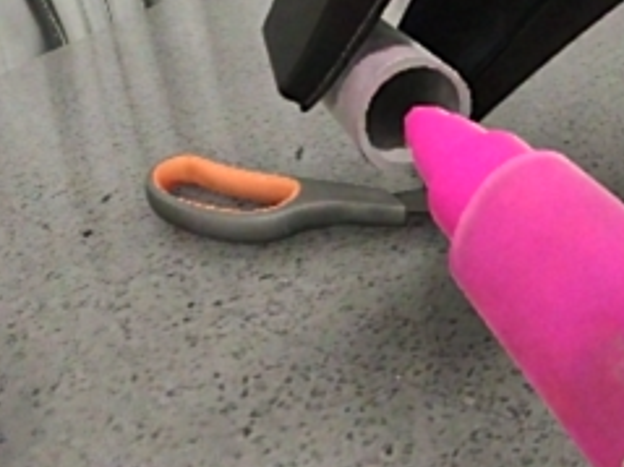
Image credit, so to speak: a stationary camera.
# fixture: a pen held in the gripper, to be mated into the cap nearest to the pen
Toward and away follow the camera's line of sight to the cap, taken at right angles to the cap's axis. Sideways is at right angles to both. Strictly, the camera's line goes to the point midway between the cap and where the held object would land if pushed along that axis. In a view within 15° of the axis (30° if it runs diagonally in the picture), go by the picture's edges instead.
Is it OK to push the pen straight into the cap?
Yes. It's lined up and straight, so slide it straight in.
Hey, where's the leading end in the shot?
(413, 115)
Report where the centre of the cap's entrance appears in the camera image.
(413, 115)
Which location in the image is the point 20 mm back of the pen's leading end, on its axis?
(495, 198)
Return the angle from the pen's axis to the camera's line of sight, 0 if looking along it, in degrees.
34
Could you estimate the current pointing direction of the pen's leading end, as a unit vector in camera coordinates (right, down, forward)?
[-0.29, -0.38, 0.88]
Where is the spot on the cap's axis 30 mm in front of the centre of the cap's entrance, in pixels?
(551, 250)
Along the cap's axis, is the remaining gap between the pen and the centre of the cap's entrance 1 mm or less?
Yes
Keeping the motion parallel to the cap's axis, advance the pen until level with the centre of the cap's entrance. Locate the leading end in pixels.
(411, 113)
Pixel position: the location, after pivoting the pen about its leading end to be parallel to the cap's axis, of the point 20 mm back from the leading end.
(496, 196)
